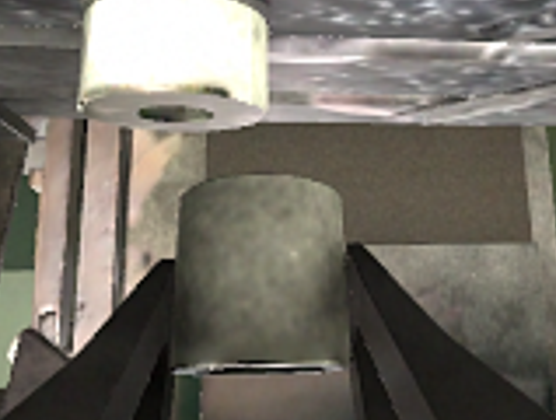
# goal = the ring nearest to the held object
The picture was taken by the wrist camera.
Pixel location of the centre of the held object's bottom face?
x=259, y=201

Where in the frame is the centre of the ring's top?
x=175, y=115

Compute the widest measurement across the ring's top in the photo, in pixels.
191 px

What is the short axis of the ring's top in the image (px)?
40 px

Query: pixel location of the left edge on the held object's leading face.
x=178, y=200

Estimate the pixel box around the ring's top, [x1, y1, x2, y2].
[77, 91, 268, 132]

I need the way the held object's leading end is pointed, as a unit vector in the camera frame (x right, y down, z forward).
[-0.02, -0.89, 0.46]

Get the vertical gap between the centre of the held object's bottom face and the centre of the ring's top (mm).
18.7 mm

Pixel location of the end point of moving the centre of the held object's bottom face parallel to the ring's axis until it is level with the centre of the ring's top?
x=259, y=115

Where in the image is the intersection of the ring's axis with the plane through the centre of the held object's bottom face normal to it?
x=172, y=201

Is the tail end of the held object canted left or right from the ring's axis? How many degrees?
left, 1°

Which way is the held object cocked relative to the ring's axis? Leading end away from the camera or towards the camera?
away

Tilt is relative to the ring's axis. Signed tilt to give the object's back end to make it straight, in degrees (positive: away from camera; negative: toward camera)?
+15°

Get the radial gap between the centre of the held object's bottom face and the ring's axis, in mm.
18.4 mm
